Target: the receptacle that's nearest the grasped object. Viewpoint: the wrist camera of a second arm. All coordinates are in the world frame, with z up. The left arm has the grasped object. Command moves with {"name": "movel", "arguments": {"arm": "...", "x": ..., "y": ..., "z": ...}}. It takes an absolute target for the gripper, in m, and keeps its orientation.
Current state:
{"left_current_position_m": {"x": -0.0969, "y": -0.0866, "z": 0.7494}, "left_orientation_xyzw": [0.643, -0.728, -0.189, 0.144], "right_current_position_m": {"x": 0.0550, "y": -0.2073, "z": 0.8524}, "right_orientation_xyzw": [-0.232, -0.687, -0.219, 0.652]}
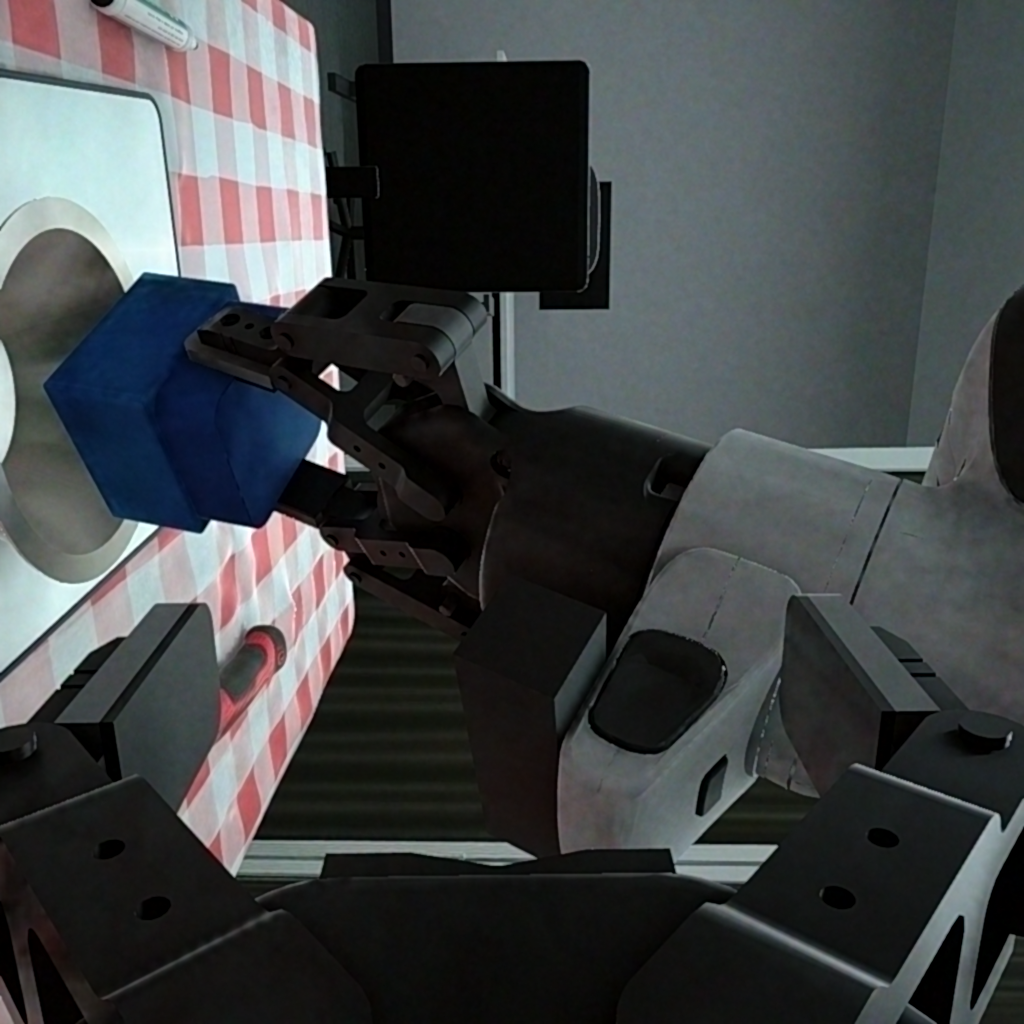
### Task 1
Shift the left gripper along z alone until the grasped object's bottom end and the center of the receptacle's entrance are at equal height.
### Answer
{"name": "movel", "arguments": {"arm": "left", "x": -0.0969, "y": -0.0866, "z": 0.7322}}
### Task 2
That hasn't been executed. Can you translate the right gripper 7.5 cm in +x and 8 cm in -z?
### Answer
{"name": "movel", "arguments": {"arm": "right", "x": 0.1300, "y": -0.2073, "z": 0.7724}}
